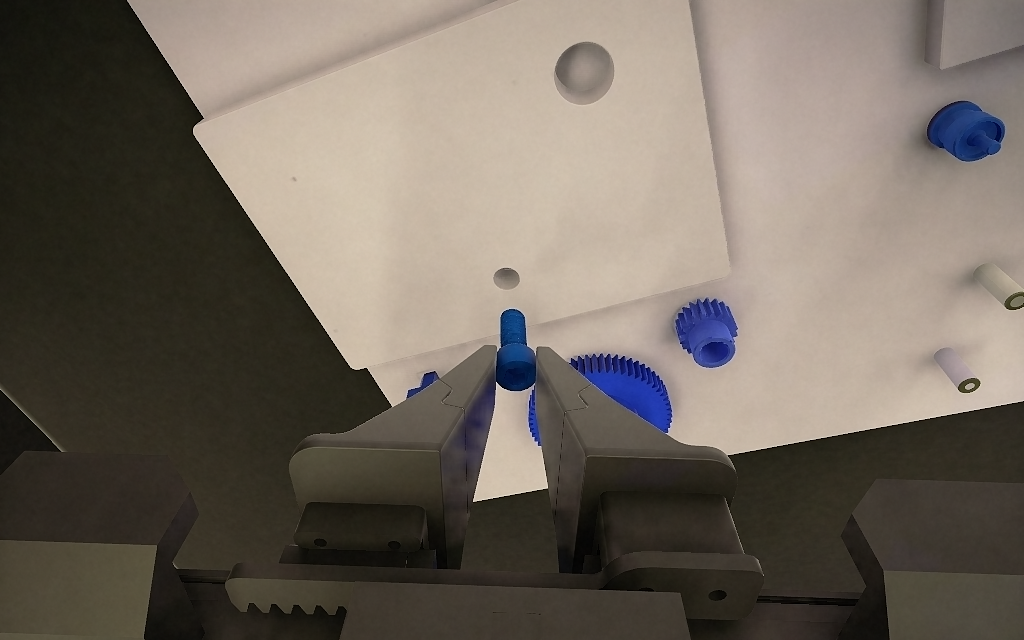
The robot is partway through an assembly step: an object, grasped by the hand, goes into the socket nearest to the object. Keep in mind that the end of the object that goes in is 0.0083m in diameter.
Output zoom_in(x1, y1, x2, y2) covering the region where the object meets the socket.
zoom_in(410, 220, 590, 400)
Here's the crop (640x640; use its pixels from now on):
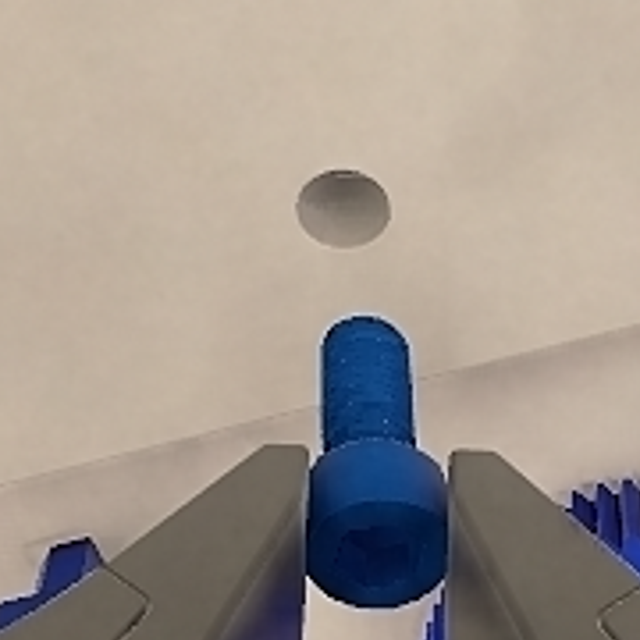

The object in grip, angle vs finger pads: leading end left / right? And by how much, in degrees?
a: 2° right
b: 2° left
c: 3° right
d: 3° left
d

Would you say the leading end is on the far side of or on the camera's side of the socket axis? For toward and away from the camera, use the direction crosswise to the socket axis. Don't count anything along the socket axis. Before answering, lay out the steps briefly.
Leading end at [365, 349], socket at [343, 210]
Gap along the axis ≈ 21.2 mm
Pushed straight in, it lands at [373, 223]
Its miss has a component of 9.7 px away from the camera
Scale that way ≈ 8.29 px/mm
Offset = 9.7 / 8.29 = 1.2 mm
Answer: far side
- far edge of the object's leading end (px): [362, 384]
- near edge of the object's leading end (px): [368, 313]
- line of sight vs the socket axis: 34°
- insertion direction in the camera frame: [0.04, -0.61, 0.79]
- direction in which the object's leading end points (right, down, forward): [-0.03, -0.61, 0.79]
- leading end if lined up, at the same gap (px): [332, 337]
